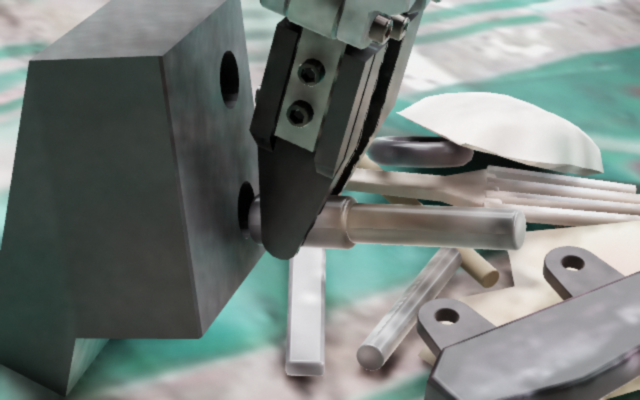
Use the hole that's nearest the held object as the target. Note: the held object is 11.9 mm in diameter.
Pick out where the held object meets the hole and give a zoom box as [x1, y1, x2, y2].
[210, 90, 500, 380]
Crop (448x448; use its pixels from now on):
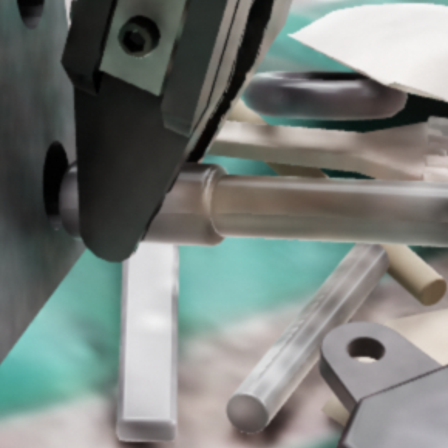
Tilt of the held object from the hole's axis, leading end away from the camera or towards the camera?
Away
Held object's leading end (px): (73, 198)
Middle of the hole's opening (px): (56, 185)
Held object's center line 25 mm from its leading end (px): (232, 205)
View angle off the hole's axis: 72°
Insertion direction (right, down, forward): [-0.96, 0.02, 0.28]
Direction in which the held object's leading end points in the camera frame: [-0.92, -0.04, 0.39]
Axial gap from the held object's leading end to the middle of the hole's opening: 2.2 mm
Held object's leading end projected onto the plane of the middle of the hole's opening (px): (59, 199)
